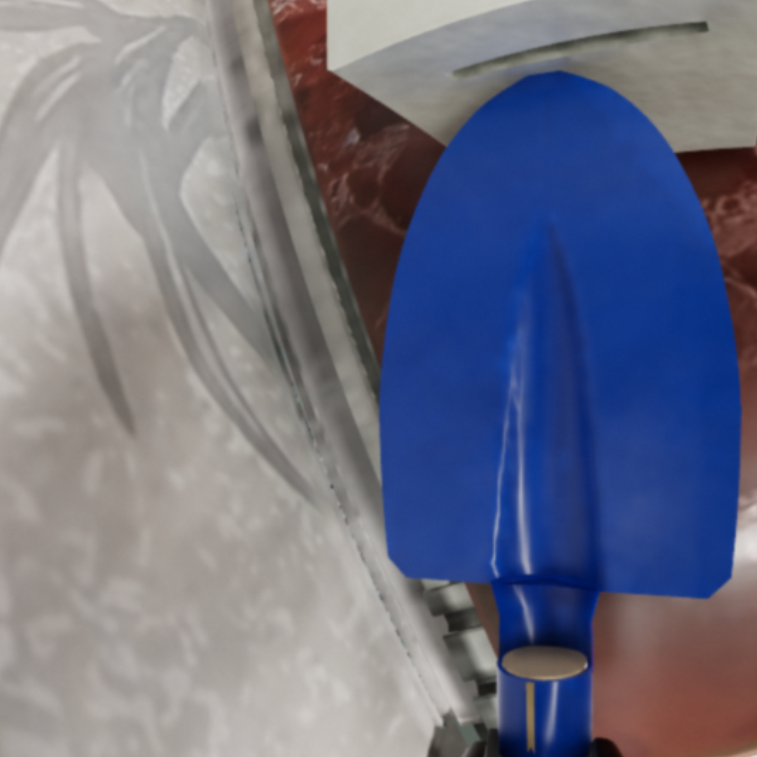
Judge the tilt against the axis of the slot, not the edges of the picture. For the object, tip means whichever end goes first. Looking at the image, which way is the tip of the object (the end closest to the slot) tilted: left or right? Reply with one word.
right

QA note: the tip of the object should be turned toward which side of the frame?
Left

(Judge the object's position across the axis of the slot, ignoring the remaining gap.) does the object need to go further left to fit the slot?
no

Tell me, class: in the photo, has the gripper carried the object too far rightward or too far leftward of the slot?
It has carried it too far leftward.

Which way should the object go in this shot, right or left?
It should go right.

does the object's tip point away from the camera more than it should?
yes

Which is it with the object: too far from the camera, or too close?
Too far from the camera, 7.7 mm.

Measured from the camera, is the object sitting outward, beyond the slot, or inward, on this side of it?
Outward
